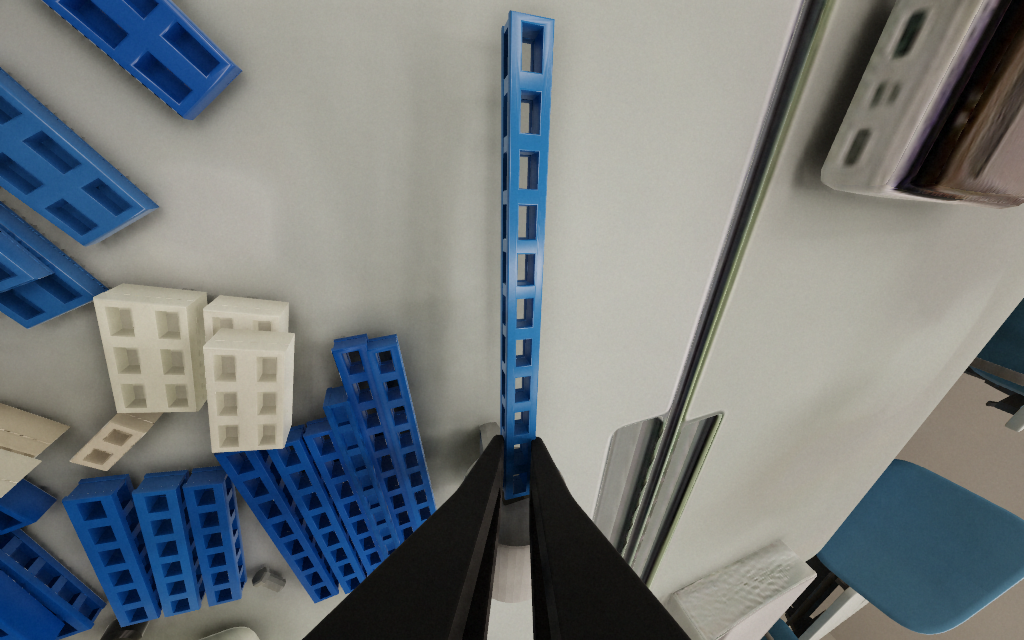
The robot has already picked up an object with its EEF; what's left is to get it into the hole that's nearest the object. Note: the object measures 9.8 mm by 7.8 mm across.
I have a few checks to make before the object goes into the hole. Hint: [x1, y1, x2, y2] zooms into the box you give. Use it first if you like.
[450, 360, 630, 540]
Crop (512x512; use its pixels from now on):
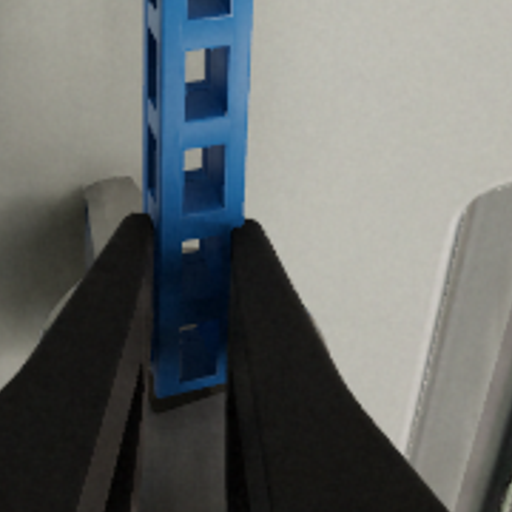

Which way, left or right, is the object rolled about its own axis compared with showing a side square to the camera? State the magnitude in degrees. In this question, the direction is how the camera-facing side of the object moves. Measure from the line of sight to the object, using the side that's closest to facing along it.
18 deg right

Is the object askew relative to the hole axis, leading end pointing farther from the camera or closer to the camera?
Closer

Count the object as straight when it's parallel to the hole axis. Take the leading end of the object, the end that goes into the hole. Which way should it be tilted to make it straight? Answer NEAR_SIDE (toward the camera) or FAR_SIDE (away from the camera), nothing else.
FAR_SIDE

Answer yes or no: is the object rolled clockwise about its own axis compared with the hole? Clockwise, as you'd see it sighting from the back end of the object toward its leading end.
Yes

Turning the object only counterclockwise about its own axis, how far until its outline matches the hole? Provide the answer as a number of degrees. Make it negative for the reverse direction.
4

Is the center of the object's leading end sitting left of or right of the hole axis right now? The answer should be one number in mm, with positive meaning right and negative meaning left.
0.4

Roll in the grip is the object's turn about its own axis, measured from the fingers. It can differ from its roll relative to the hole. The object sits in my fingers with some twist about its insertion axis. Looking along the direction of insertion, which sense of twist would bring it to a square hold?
Clockwise

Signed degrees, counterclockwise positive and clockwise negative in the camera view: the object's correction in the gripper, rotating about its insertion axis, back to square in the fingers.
-19°

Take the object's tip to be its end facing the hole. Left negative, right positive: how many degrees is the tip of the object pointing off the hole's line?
2°

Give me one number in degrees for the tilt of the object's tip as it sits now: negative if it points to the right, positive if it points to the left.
-2°

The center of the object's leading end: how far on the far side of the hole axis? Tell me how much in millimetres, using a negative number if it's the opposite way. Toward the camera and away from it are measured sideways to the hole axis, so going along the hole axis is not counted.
-2.7

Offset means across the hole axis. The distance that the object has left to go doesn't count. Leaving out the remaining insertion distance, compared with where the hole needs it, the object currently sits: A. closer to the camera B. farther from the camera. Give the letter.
A

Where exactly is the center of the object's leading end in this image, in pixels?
(188, 364)

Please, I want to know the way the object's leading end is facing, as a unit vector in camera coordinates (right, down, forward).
[-0.01, 0.95, 0.32]

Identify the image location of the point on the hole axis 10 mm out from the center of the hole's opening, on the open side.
(188, 311)

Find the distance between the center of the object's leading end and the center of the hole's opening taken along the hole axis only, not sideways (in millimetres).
4.2
